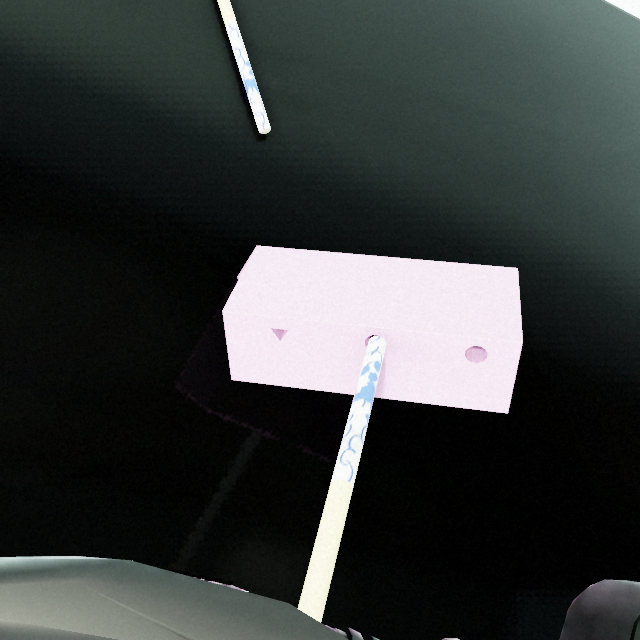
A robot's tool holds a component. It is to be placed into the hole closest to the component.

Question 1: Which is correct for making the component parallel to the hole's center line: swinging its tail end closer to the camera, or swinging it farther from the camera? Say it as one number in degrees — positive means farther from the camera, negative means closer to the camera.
0
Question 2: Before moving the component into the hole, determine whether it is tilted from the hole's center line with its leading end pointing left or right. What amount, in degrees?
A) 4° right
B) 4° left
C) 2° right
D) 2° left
C
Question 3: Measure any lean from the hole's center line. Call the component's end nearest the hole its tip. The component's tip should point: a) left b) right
a
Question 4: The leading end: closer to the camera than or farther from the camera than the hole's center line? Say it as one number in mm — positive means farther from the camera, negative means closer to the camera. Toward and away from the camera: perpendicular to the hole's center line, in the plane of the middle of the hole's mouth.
-2.2
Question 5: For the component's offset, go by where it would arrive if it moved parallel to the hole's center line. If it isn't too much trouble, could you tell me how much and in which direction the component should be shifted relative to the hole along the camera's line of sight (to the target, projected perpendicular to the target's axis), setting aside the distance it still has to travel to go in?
2.2 mm away from the camera
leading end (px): (377, 341)
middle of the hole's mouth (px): (375, 343)
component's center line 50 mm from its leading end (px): (355, 430)
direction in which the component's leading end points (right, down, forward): [0.22, -0.59, 0.78]
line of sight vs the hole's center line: 39°
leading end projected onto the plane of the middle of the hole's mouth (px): (378, 339)
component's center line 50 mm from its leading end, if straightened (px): (359, 431)
